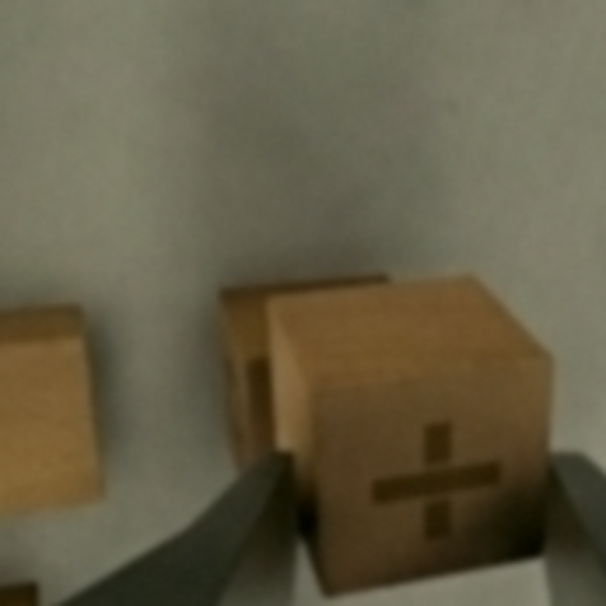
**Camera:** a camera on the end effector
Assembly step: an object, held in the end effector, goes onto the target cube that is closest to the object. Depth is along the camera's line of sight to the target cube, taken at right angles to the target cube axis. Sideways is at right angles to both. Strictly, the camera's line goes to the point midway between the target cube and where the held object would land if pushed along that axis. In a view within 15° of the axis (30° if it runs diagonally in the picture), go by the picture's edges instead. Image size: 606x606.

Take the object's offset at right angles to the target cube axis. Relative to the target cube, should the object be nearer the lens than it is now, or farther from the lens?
Farther
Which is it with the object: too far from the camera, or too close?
Too close to the camera, 12 mm.
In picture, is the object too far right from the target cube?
Yes
